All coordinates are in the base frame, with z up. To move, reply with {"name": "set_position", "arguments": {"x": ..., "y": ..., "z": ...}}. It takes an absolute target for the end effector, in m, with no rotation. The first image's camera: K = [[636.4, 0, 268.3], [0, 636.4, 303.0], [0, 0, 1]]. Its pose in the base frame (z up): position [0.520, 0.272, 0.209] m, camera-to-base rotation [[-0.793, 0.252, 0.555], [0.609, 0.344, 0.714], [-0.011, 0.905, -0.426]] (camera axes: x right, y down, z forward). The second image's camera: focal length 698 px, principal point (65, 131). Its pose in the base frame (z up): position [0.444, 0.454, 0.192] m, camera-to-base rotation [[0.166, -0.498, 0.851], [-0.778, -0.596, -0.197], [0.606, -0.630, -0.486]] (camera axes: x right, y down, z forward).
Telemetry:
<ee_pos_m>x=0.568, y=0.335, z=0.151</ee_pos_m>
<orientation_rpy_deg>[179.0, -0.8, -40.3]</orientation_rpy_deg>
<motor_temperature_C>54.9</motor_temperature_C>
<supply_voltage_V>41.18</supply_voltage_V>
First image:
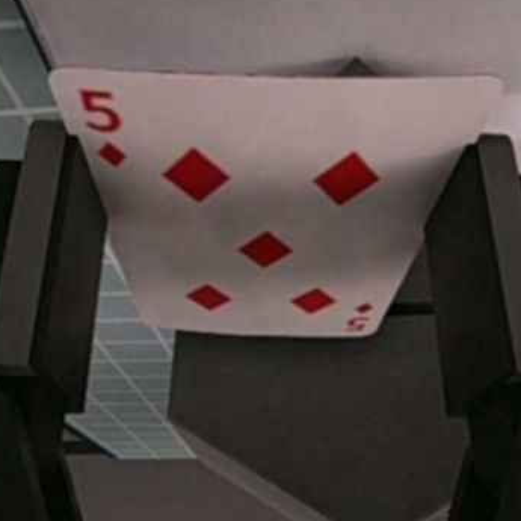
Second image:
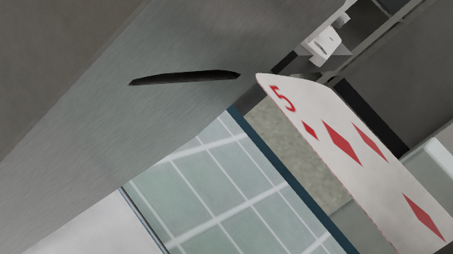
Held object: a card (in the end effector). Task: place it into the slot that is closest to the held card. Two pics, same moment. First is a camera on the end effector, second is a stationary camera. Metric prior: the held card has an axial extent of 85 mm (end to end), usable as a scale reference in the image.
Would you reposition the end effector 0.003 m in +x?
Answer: {"name": "set_position", "arguments": {"x": 0.571, "y": 0.335, "z": 0.151}}
